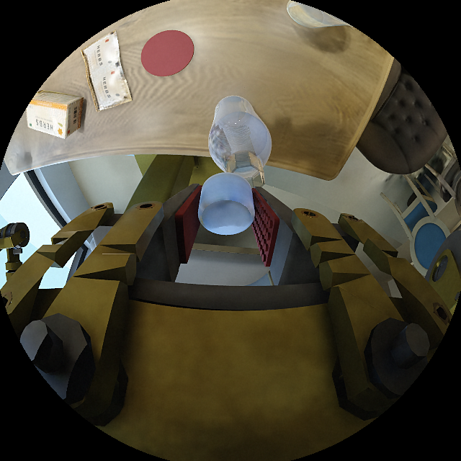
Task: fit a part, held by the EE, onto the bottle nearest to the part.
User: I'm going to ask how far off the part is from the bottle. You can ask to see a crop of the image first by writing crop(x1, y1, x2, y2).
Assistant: crop(170, 120, 310, 260)
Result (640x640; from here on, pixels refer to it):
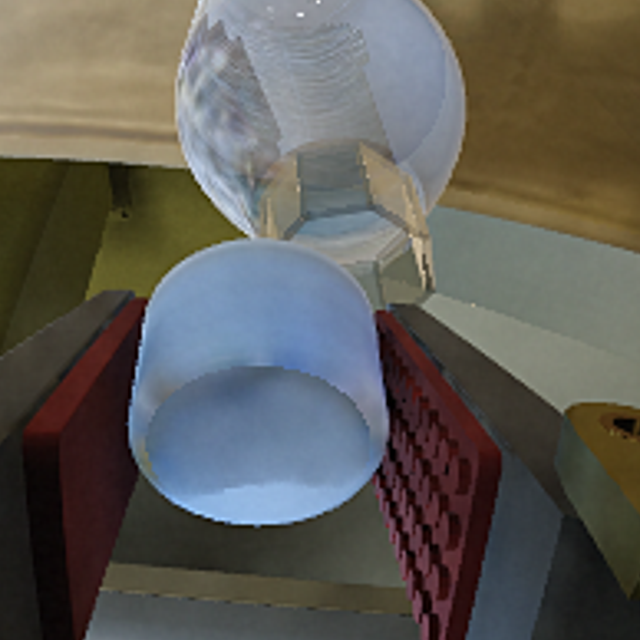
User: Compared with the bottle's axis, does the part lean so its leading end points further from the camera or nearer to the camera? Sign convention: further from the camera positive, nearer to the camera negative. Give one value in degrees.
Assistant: +3
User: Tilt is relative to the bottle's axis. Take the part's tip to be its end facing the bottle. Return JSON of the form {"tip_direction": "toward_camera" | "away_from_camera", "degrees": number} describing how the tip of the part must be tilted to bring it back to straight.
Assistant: {"tip_direction": "toward_camera", "degrees": 3}
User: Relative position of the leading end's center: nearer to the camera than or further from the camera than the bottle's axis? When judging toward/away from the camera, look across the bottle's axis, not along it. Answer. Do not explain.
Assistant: Further
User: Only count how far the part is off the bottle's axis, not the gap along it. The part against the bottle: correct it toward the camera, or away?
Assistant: toward the camera
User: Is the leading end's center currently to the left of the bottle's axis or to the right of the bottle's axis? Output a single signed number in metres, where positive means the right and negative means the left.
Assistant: -0.0135
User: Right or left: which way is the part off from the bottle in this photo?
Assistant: It's off to the left.
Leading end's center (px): (259,333)
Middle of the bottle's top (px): (350,277)
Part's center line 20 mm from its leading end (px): (258,436)
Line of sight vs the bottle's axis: 37°
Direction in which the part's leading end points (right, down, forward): [-0.01, -0.77, 0.64]
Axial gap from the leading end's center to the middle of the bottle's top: 0.0102 m
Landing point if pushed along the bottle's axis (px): (259,289)
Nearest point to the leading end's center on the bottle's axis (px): (356,321)
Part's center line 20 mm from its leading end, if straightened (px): (259,443)
